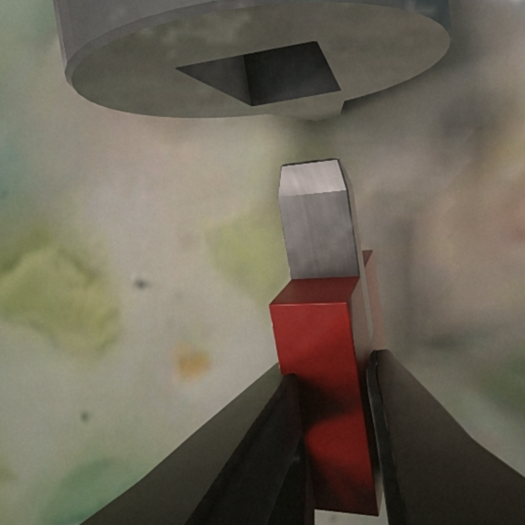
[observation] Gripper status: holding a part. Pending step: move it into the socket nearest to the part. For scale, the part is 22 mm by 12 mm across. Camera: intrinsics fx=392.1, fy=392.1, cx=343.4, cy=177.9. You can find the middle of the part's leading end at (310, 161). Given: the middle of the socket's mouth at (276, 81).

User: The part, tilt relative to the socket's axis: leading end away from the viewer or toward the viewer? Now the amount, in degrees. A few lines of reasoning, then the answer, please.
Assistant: Leading end at (310, 161)
50 mm back along its center line: (352, 438)
If it were straight, that would be at (358, 465)
The difference has a component of 24.6 px away from the viewer
At about 4.09 px/mm, that's 24.6 / 4.09 = 6.0 mm
Its tail end leans asin(6.0 / 50) = 7° that way, so its leading end points toward the viewer
So: Toward, 7°
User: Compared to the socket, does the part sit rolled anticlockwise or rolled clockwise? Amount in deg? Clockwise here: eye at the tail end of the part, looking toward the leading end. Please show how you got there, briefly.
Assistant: Across its leading end, its midline runs from (280, 164) to (341, 157)
Matched to the socket, that would run from (278, 165) to (342, 156)
So it's rolled about 9° anticlockwise
So: Anticlockwise, 9°
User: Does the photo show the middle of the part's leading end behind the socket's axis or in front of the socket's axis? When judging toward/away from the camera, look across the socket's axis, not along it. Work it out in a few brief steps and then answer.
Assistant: Leading end at (310, 161), socket at (276, 81)
Gap along the axis ≈ 11.0 mm
Pushed straight in, it lands at (299, 94)
Its miss has a component of 15.1 px away from the viewer
Scale that way ≈ 1.61 px/mm
Offset = 15.1 / 1.61 = 9.4 mm
So: Behind
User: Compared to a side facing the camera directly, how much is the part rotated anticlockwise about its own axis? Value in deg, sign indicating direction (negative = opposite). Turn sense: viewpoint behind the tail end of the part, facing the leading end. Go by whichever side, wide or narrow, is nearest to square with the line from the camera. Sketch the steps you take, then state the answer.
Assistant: Across its leading end, its midline runs from (280, 164) to (341, 157)
Square to the camera, that would run from (278, 165) to (342, 156)
So it's rolled about 19° anticlockwise
So: +19
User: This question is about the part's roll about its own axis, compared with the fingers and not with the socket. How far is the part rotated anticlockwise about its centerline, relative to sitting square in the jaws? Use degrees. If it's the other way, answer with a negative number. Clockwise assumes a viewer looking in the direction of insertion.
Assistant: +13
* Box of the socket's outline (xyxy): [173, 40, 341, 106]
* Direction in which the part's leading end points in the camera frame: [-0.14, -0.98, -0.13]
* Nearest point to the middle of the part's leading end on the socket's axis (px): (288, 160)
